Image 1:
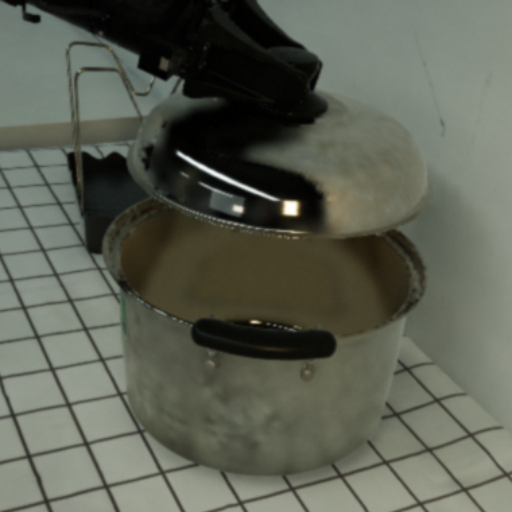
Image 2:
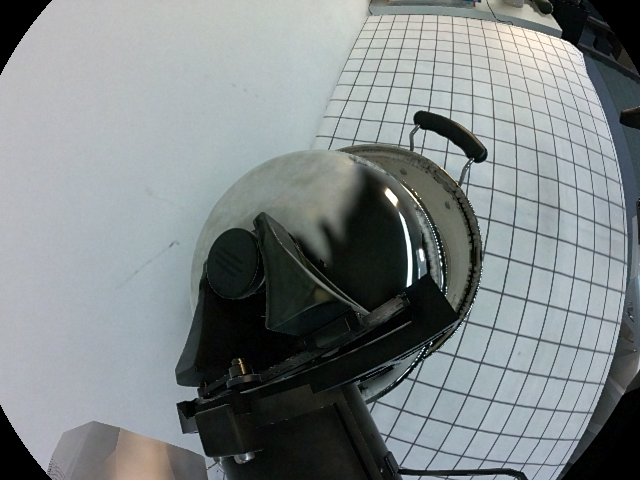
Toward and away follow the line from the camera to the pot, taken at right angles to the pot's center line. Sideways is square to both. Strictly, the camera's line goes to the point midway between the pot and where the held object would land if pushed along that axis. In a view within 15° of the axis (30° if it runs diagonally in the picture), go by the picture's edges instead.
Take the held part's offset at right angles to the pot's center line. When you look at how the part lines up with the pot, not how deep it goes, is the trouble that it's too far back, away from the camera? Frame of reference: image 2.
Yes

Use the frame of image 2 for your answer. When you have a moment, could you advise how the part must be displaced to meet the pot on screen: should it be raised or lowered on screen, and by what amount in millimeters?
Raised, 41 mm

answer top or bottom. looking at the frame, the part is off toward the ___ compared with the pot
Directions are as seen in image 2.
bottom
